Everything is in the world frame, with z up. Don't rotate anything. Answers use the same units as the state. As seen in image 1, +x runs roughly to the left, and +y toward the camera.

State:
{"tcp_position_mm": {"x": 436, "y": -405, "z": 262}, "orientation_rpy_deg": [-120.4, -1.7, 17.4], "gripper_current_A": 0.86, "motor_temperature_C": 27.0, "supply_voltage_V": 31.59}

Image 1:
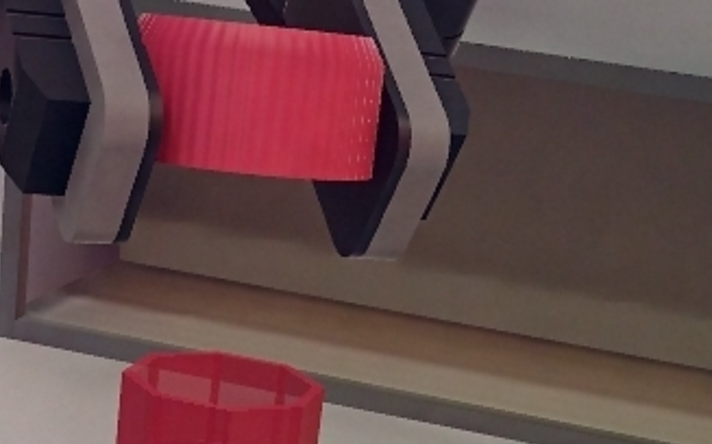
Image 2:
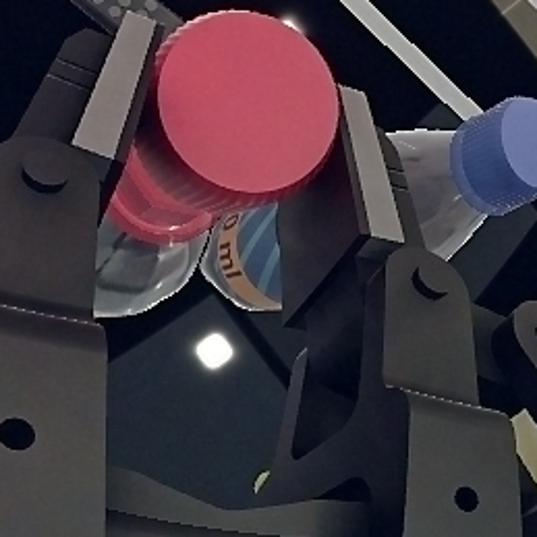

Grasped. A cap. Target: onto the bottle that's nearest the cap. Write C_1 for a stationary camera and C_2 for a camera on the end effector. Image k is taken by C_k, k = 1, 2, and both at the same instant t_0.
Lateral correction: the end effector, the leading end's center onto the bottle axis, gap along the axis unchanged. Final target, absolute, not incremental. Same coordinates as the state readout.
{"x": 436, "y": -403, "z": 262}

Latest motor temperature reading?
27.0 C

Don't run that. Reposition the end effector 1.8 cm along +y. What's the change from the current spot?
{"x": 0, "y": 18, "z": 0}
